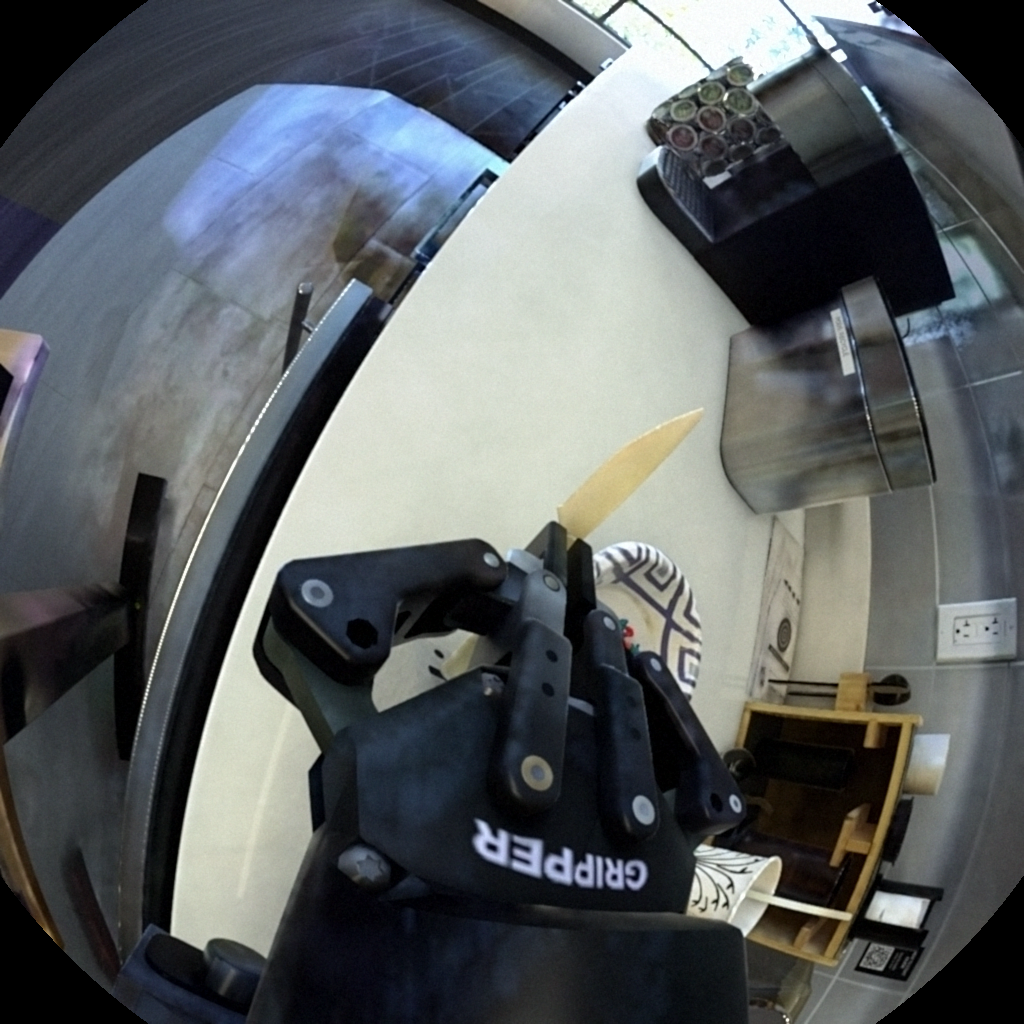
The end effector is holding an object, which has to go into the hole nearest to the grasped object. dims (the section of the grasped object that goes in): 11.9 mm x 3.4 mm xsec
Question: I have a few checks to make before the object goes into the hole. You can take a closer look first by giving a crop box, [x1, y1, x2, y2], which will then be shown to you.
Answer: [390, 630, 490, 730]
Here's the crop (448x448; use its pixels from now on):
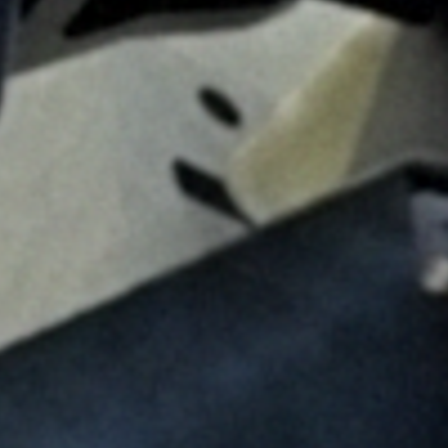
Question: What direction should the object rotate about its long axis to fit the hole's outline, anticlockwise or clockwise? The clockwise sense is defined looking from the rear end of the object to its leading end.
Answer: anticlockwise
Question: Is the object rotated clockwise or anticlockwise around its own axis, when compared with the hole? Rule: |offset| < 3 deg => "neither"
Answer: clockwise
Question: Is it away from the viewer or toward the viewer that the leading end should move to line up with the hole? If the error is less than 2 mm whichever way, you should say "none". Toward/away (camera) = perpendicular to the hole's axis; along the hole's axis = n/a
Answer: away
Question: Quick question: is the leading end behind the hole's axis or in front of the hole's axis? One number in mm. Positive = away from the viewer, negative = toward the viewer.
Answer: -4
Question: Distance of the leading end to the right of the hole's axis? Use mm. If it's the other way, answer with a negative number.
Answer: 3
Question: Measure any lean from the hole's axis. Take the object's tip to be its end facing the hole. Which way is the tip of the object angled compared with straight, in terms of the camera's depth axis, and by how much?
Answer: Away from the camera, 5°
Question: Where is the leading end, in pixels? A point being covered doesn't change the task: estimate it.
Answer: [261, 221]
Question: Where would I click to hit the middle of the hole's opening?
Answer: [231, 201]
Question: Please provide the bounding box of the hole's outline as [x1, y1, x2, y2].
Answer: [171, 158, 290, 242]
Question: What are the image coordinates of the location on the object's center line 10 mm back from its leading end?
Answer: [319, 158]
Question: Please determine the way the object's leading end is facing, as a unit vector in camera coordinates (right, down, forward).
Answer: [-0.61, 0.76, 0.22]
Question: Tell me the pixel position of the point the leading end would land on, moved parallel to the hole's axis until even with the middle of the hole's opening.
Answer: [244, 238]
